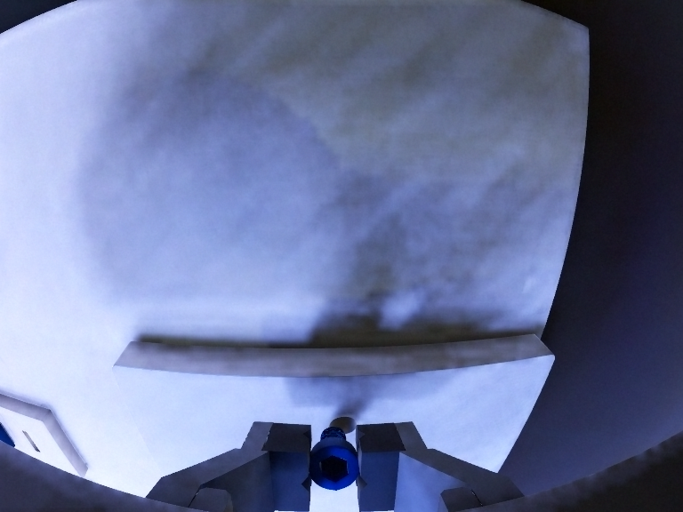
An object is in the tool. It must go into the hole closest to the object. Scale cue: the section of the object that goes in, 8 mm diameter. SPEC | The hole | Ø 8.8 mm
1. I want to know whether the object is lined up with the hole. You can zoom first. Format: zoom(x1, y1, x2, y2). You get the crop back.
zoom(270, 382, 400, 512)
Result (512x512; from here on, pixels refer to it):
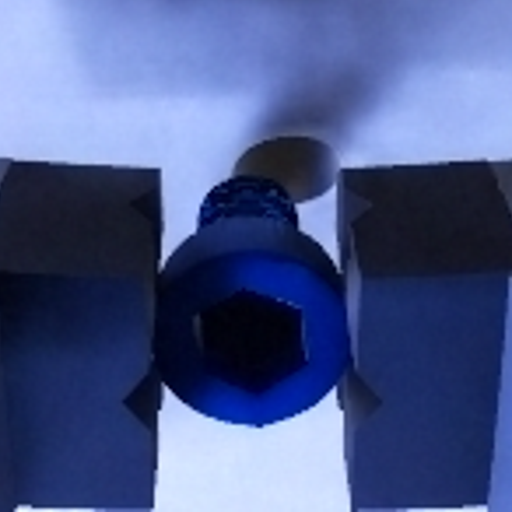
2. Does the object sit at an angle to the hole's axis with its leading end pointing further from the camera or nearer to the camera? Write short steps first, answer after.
If it were straight, the object would be seen about 52° from end-on
It's seen about 17° from end-on
Its rear end leans 52 - 17 = 35° nearer to the camera, so its leading end points further from the camera
Final answer: Further
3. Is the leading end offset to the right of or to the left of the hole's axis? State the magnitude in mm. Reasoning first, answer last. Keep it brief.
Leading end at (247, 218), hole at (288, 172)
Gap along the axis ≈ 3.5 mm
Pushed straight in, it lands at (244, 186)
Its miss has a component of 44.5 px to the left
Scale that way ≈ 12.13 px/mm
Offset = 44.5 / 12.13 = 3.7 mm
Final answer: Left, 3.7 mm
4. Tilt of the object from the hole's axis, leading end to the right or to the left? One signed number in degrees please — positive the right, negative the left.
0
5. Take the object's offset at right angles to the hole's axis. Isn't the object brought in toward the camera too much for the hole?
No
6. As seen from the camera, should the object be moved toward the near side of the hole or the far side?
near
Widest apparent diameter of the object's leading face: 101 px
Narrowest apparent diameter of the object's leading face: 91 px
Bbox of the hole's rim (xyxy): [234, 137, 341, 204]
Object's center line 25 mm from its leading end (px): (250, 325)
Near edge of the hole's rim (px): (284, 137)
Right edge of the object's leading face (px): (298, 214)
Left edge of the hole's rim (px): (233, 177)
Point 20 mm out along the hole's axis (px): (313, 370)
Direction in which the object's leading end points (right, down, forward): [-0.03, 0.24, 0.97]
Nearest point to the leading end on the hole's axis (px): (292, 204)
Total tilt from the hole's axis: 35°
